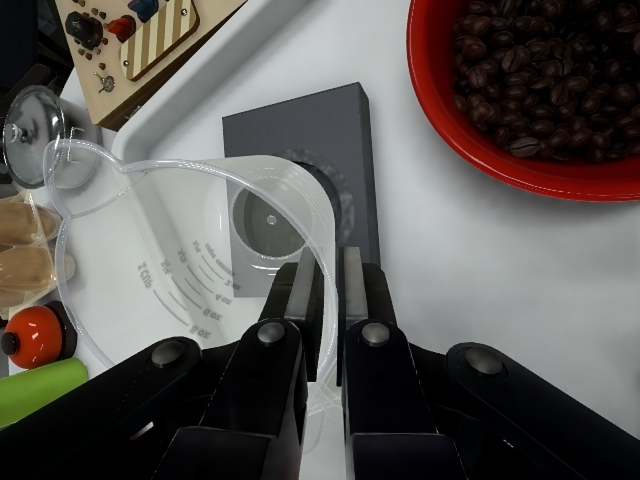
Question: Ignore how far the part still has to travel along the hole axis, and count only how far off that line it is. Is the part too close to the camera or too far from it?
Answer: Too close
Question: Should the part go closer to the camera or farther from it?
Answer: Farther
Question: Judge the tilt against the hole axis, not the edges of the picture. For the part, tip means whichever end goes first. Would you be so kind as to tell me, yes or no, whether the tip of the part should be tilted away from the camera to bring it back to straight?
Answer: No
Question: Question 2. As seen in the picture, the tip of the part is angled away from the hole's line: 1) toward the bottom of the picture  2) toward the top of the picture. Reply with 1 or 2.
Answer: 2
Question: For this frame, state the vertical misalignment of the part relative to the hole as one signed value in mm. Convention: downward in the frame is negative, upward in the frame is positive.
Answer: -2.9 mm
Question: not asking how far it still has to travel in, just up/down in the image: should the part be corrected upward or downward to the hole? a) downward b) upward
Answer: b
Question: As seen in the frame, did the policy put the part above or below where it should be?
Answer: Below
